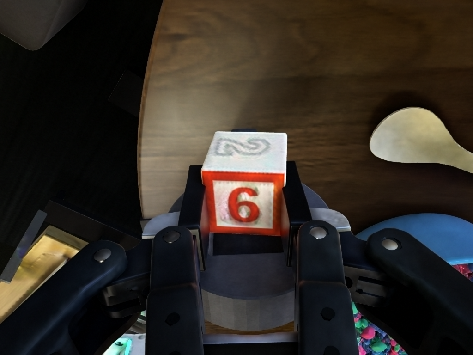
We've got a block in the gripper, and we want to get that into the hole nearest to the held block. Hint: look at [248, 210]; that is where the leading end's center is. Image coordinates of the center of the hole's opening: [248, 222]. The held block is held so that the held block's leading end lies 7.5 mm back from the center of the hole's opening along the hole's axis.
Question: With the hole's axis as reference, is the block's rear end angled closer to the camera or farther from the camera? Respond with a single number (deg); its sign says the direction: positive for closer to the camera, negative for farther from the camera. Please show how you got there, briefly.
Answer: If it were straight, the block would be seen about 45° from end-on
It's seen about 51° from end-on
Its rear end leans 51 - 45 = 6° farther from the camera, so its leading end points closer to the camera
Final answer: -6
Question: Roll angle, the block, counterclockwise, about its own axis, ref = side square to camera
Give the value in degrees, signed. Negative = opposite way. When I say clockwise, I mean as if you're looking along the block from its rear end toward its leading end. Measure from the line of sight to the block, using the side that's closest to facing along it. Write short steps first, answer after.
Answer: Across its leading end, its midline runs from [213, 208] to [284, 212]
Square to the camera, that would run from [213, 211] to [284, 210]
So it's rolled about 6° clockwise
Final answer: -6
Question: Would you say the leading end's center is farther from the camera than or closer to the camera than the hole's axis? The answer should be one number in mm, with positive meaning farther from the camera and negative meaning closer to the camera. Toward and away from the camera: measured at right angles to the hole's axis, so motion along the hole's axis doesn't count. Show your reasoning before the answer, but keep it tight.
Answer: Leading end at [248, 210], hole at [248, 222]
Gap along the axis ≈ 7.5 mm
Pushed straight in, it lands at [248, 223]
Its miss has a component of 0.6 px closer to the camera
Scale that way ≈ 1.69 px/mm
Offset = 0.6 / 1.69 = 0.4 mm
Final answer: -0.4
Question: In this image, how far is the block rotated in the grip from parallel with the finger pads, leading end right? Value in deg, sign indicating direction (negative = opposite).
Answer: 0
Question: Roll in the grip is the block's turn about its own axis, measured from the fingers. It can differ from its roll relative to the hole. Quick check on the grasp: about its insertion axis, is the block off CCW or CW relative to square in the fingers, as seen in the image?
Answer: CW
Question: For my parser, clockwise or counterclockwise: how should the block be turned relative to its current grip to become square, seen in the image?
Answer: counterclockwise
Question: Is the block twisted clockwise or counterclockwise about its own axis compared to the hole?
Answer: Clockwise
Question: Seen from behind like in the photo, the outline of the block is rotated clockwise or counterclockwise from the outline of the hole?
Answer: clockwise
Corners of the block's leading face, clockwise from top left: [219, 187], [284, 191], [283, 238], [207, 233]
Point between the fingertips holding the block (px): [243, 183]
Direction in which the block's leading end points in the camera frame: [0.03, 0.83, 0.56]
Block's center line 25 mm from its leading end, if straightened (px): [248, 163]
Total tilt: 6 degrees
